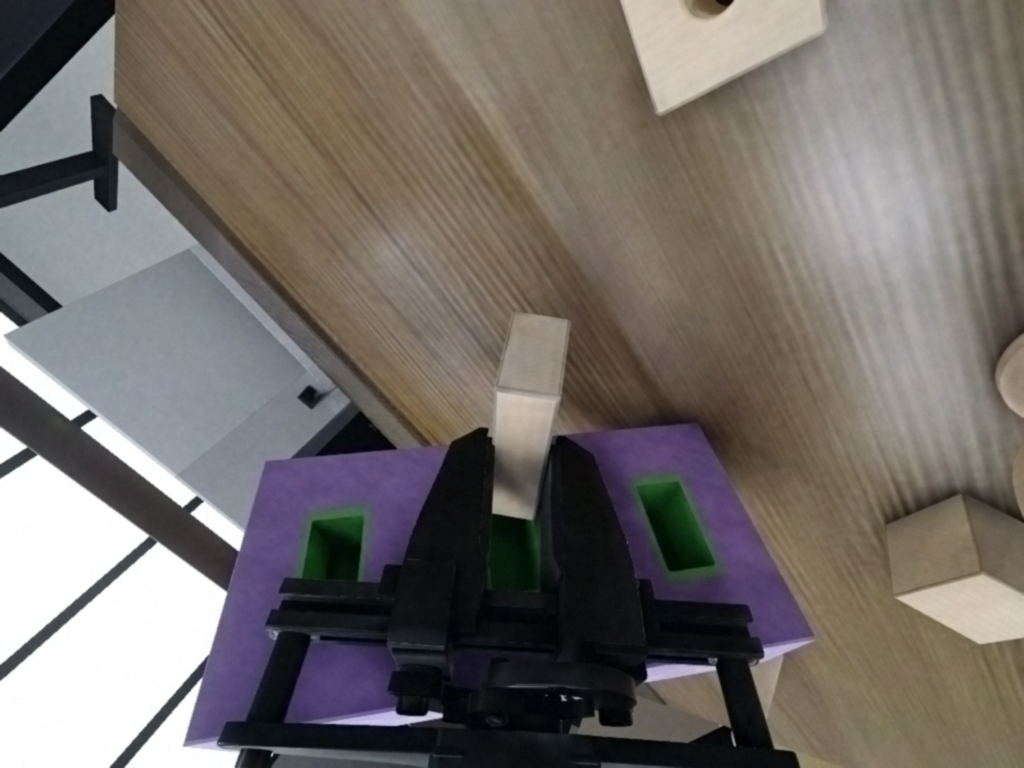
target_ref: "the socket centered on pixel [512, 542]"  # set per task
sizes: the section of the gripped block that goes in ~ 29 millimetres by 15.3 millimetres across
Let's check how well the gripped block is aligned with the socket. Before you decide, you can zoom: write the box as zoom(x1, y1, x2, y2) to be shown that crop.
zoom(330, 270, 760, 700)
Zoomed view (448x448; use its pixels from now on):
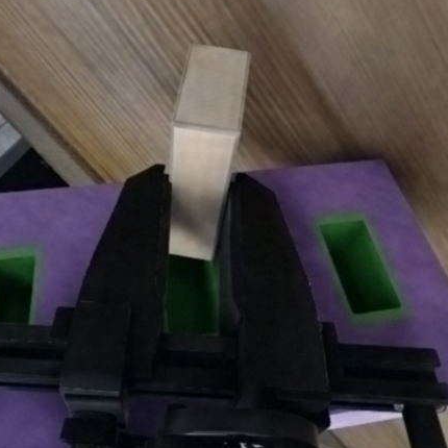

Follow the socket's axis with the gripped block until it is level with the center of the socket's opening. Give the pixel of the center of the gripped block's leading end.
(195, 223)

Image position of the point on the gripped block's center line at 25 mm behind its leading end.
(202, 173)

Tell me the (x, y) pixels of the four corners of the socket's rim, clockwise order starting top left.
(158, 242), (207, 236), (225, 331), (168, 339)

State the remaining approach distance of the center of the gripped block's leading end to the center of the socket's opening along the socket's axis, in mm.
3.6 mm

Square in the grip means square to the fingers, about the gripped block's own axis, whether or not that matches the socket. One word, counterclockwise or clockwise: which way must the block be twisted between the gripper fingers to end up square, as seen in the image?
counterclockwise

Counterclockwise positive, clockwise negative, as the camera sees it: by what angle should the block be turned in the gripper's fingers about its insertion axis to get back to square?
7°

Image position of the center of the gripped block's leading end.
(196, 218)

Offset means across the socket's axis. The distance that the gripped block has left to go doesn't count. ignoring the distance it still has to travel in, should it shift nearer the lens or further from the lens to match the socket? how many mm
nearer the lens, 21.0 mm

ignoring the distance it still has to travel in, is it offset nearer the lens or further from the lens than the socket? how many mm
further from the lens, 21.0 mm

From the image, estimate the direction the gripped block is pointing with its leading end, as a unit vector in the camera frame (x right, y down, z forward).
[-0.06, 0.68, 0.73]

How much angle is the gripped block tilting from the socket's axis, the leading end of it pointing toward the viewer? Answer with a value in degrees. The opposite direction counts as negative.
0

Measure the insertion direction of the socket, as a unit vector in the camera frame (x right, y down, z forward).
[-0.05, 0.68, 0.73]

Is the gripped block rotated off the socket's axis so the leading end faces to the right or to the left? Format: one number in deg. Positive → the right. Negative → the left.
0

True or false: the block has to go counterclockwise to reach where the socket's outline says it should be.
True.

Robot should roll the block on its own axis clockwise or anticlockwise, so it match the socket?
anticlockwise

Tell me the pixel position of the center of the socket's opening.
(189, 284)

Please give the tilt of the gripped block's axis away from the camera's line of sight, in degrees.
31
